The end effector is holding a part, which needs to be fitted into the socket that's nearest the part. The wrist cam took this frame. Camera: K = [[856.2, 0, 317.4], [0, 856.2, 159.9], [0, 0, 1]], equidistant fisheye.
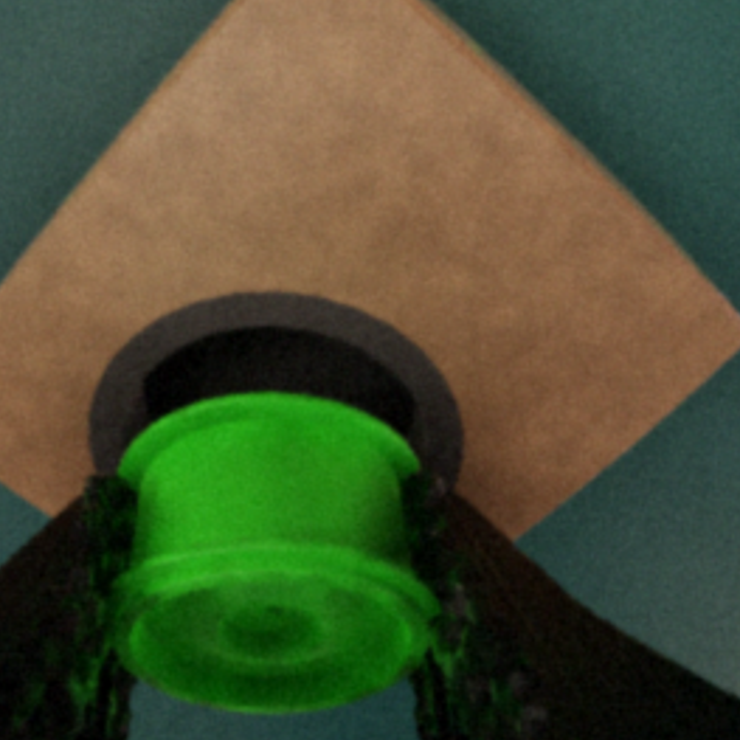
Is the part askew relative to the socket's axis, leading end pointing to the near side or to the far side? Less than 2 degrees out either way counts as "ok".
near side
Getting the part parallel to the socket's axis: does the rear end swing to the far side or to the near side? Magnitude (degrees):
near side, 10.4 degrees
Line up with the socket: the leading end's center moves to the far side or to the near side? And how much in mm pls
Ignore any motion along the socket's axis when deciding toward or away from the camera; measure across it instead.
near side, 0.9 mm
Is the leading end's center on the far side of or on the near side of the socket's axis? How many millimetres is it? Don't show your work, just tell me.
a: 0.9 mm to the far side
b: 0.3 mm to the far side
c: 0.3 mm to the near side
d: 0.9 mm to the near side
a
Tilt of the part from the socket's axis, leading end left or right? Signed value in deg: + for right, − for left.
-4.0
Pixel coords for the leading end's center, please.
(269, 487)
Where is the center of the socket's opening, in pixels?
(274, 457)
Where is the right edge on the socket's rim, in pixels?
(426, 467)
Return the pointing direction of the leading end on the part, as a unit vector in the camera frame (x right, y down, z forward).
[-0.05, -0.49, 0.87]
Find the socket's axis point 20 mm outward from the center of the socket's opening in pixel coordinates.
(264, 579)
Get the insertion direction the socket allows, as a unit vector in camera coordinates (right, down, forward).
[0.01, -0.32, 0.95]
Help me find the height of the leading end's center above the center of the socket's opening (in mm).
4.5 mm
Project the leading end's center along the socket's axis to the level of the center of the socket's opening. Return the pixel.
(271, 463)
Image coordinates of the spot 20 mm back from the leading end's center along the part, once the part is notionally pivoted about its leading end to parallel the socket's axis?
(258, 617)
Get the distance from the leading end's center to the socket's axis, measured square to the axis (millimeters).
0.9 mm
